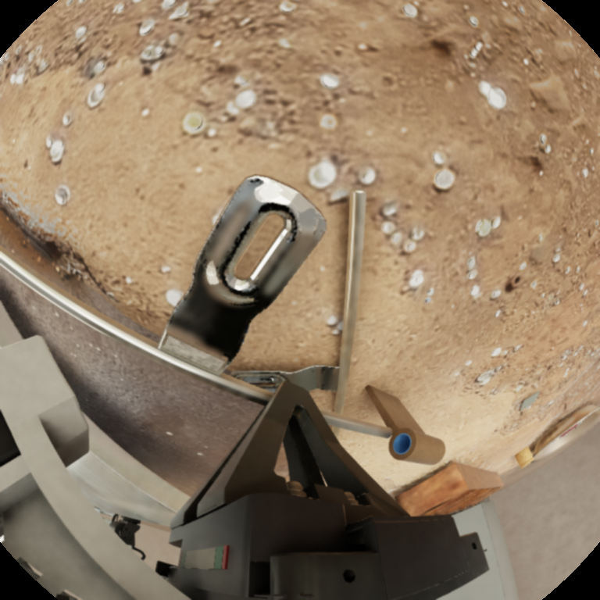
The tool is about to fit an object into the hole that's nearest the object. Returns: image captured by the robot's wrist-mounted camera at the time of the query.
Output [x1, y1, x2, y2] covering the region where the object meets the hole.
[340, 390, 440, 490]
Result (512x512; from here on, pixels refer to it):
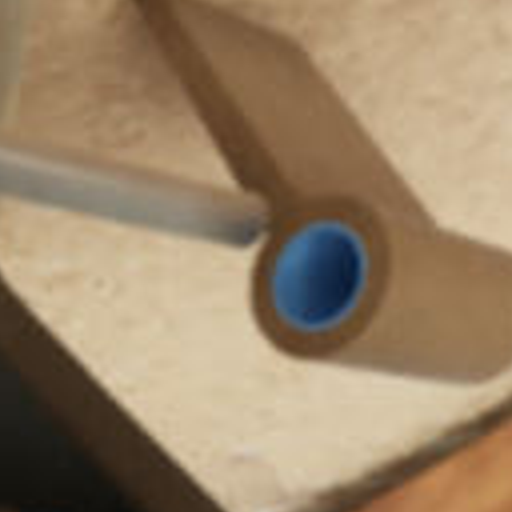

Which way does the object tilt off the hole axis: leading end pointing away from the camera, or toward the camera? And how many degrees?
toward, 0.8°

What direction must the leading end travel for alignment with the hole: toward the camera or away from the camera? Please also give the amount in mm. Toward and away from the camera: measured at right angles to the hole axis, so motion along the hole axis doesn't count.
toward, 8.8 mm

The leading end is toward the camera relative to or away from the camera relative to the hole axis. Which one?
away

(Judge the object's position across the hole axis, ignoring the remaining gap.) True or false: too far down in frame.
False

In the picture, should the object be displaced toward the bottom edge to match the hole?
Yes

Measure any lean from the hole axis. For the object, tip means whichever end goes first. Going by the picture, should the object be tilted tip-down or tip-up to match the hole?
tip-down

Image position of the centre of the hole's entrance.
[318, 276]

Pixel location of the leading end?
[250, 221]

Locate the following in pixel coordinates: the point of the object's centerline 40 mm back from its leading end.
[27, 167]

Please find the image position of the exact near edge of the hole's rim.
[358, 287]

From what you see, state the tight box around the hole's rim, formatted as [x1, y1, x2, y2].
[277, 228, 361, 325]

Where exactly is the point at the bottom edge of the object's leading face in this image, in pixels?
[241, 248]

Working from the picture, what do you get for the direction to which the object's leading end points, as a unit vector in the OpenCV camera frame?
[0.81, 0.45, 0.37]

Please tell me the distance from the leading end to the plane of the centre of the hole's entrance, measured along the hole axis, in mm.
6.3 mm

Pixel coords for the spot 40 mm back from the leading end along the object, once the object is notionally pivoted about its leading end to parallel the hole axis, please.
[37, 149]

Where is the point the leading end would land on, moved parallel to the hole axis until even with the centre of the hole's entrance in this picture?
[278, 230]
